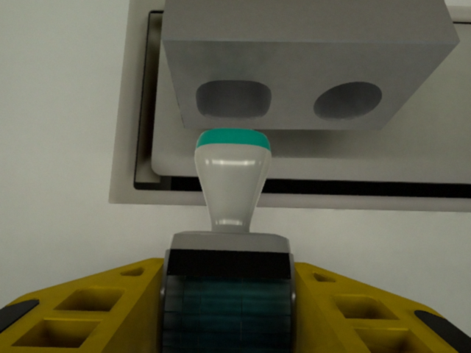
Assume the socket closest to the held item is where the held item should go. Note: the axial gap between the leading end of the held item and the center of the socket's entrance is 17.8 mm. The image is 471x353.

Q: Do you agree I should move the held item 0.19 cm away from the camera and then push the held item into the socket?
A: Yes. It's already straight, so go ahead.
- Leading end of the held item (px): (233, 138)
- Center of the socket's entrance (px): (233, 102)
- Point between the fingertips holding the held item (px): (228, 273)
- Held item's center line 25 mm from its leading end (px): (231, 201)
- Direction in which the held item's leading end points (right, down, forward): [0.03, -0.92, 0.40]
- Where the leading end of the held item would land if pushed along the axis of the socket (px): (233, 99)
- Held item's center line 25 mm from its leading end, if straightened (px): (233, 201)
